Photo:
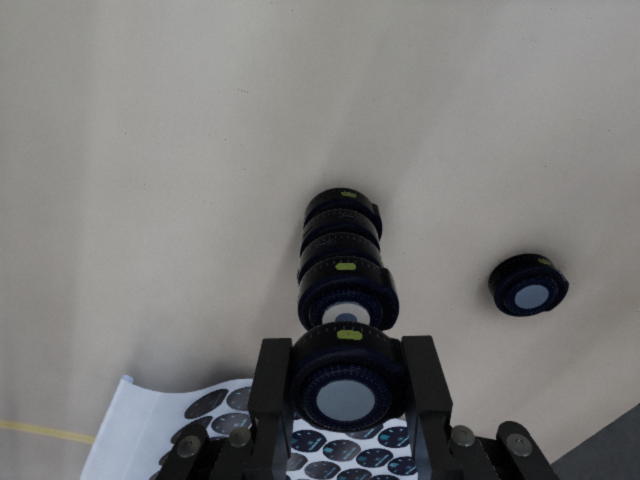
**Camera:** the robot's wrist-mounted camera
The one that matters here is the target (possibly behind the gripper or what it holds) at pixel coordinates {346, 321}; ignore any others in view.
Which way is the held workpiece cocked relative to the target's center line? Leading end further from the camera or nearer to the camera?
further
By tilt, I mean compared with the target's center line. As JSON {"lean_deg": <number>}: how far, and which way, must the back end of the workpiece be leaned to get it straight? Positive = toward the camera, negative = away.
{"lean_deg": -8}
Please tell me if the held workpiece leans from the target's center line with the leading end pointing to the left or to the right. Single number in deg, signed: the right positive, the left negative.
1
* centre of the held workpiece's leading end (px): (348, 363)
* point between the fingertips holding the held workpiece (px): (348, 369)
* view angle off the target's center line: 47°
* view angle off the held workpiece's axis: 45°
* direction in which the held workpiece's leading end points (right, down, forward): [0.04, -0.47, 0.88]
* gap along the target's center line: 16.0 mm
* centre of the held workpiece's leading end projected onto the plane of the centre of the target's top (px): (345, 319)
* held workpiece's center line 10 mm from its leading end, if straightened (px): (349, 397)
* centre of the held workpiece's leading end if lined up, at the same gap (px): (348, 366)
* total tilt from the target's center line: 8°
